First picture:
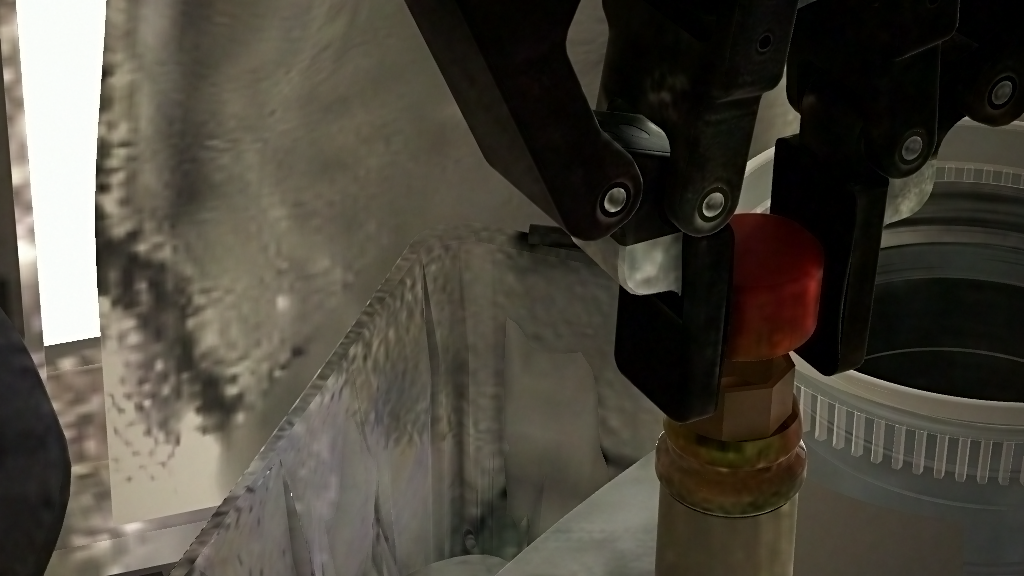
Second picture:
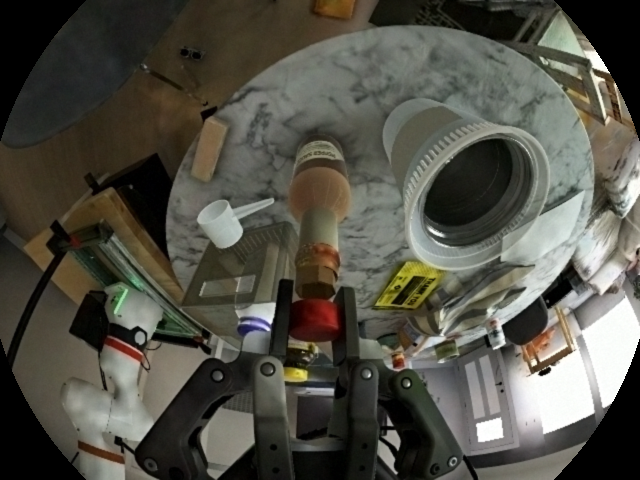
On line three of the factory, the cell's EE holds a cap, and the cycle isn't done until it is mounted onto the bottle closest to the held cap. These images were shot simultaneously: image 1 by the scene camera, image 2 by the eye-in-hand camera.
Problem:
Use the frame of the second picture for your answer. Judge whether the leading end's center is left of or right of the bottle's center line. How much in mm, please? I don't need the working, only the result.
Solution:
0.5 mm left
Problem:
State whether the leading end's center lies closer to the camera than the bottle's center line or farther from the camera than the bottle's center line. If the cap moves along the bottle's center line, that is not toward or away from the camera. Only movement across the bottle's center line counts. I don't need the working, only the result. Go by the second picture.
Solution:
farther
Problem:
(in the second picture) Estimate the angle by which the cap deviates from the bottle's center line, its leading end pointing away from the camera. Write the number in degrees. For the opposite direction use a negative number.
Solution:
0
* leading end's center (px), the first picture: (744,319)
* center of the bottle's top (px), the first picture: (732,358)
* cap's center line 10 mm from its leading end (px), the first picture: (747,267)
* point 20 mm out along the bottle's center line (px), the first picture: (739,257)
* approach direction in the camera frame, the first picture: [-0.02, 0.85, 0.53]
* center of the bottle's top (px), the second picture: (315,291)
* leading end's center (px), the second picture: (313,310)
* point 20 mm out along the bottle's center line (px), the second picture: (314,327)
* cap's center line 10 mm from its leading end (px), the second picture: (312,328)
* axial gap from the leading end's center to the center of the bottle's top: 9.4 mm
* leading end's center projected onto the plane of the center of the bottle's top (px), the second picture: (314,294)
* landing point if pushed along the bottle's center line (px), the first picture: (741,366)
